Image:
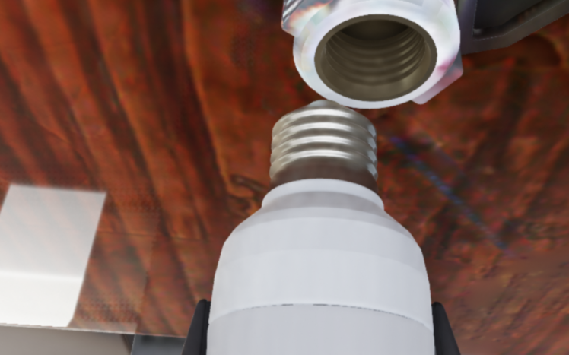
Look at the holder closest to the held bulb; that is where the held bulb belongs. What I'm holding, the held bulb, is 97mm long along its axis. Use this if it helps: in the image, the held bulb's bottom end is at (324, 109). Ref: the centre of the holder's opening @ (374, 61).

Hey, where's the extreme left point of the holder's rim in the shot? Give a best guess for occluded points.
(320, 62)

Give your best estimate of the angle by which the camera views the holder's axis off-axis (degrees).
45

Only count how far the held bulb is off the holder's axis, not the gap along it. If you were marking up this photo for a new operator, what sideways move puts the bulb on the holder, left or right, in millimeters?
Right, 13 mm

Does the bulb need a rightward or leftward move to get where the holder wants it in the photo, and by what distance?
Rightward, 13 mm

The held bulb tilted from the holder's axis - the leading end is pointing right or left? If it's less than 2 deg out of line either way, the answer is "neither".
neither

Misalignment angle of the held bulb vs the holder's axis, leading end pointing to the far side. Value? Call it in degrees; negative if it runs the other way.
-7

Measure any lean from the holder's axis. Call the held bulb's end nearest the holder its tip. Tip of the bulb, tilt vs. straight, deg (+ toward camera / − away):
7°

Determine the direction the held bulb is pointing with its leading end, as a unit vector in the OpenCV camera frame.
[0.05, -0.88, 0.47]

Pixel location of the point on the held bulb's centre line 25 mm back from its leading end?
(322, 197)

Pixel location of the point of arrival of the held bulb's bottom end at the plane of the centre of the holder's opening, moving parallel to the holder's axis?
(326, 60)
